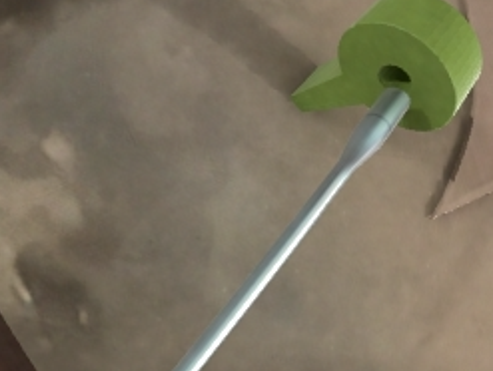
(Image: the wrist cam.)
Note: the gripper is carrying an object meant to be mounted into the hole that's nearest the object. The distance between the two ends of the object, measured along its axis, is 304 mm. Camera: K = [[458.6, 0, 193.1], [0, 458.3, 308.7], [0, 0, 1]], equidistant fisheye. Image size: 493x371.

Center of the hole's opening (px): [394, 79]
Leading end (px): [396, 98]
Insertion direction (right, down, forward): [0.64, -0.77, 0.08]
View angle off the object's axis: 48°
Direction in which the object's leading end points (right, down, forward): [0.63, -0.77, 0.09]
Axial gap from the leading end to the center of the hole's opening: 12.2 mm
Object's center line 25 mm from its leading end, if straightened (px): [369, 132]
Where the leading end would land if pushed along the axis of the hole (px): [408, 84]
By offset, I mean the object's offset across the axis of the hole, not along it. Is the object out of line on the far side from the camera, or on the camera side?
On the camera side, 3.9 mm.
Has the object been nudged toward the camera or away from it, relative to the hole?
Toward it
